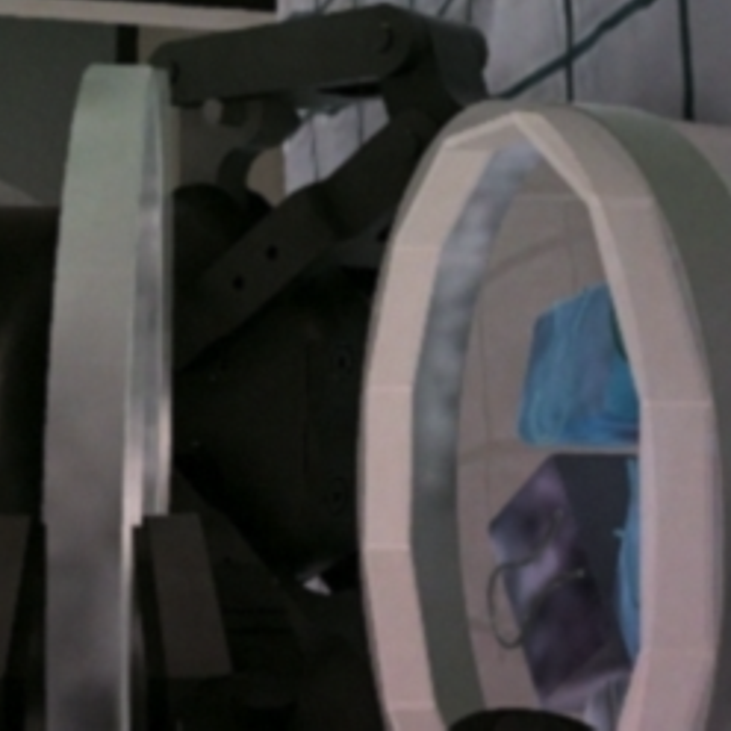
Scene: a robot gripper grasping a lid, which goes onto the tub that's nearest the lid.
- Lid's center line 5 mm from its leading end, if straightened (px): (120, 471)
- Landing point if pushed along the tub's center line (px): (453, 478)
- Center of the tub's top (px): (474, 482)
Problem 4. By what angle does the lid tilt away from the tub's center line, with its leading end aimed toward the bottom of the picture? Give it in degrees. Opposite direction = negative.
0
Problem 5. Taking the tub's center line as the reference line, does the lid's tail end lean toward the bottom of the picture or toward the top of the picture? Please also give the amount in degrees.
0 degrees
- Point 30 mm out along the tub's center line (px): (241, 478)
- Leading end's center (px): (159, 472)
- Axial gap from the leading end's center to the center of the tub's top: 3.91 cm
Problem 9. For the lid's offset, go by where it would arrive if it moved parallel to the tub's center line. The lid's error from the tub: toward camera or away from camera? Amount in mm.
Away from camera, 7.2 mm.
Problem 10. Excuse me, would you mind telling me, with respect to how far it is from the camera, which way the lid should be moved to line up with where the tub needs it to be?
Nearer the camera
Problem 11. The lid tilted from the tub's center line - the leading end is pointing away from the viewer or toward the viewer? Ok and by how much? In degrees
Toward, 12 degrees
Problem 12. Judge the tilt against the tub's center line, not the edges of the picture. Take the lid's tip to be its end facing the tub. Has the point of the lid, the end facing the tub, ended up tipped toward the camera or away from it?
Toward the camera
